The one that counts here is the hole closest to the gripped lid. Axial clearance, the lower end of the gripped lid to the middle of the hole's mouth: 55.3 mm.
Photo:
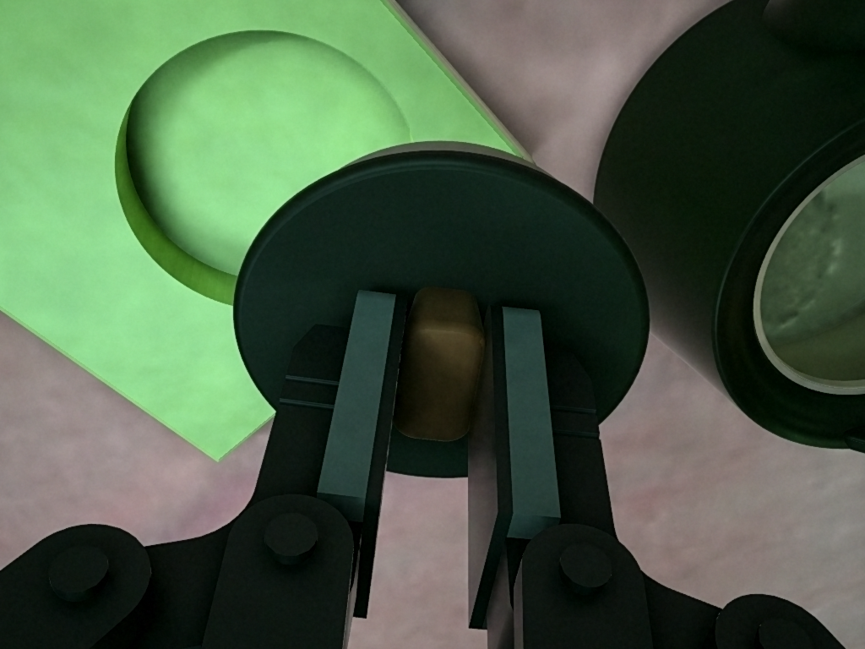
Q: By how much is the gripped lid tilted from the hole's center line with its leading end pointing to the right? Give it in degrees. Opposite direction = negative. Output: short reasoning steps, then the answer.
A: Leading end at (442, 285)
20 mm back along its center line: (438, 371)
If it were straight, that would be at (462, 355)
The difference has a component of 24.4 px to the left
At about 7.14 px/mm, that's 24.4 / 7.14 = 3.4 mm
Its back end leans asin(3.4 / 20) = 10° that way, so its leading end points to the right
Answer: 10
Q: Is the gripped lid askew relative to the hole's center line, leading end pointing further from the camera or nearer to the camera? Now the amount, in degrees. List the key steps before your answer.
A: Leading end at (442, 285)
20 mm back along its center line: (438, 371)
If it were straight, that would be at (462, 355)
The difference has a component of 15.5 px further from the camera
At about 5.94 px/mm, that's 15.5 / 5.94 = 2.6 mm
Its back end leans asin(2.6 / 20) = 7° that way, so its leading end points nearer to the camera
Answer: 7° nearer
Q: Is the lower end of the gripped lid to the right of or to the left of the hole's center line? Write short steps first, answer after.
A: Leading end at (442, 285), hole at (270, 182)
Gap along the axis ≈ 55.3 mm
Pushed straight in, it lands at (406, 158)
Its miss has a component of 137.5 px to the right
Scale that way ≈ 4.82 px/mm
Offset = 137.5 / 4.82 = 28.5 mm
Answer: right
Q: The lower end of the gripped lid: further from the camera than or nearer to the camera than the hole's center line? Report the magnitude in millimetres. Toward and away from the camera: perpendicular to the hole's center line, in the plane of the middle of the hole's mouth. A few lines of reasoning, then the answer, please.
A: Leading end at (442, 285), hole at (270, 182)
Gap along the axis ≈ 55.3 mm
Pushed straight in, it lands at (406, 158)
Its miss has a component of 11.5 px nearer to the camera
Scale that way ≈ 4.53 px/mm
Offset = 11.5 / 4.53 = 2.5 mm
Answer: 2.5 mm nearer
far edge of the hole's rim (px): (289, 309)
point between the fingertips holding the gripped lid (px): (438, 384)
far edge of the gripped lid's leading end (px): (449, 402)
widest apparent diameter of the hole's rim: 304 px
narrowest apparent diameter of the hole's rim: 278 px
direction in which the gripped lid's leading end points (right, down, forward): [0.04, -0.63, 0.77]
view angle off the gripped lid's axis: 37°
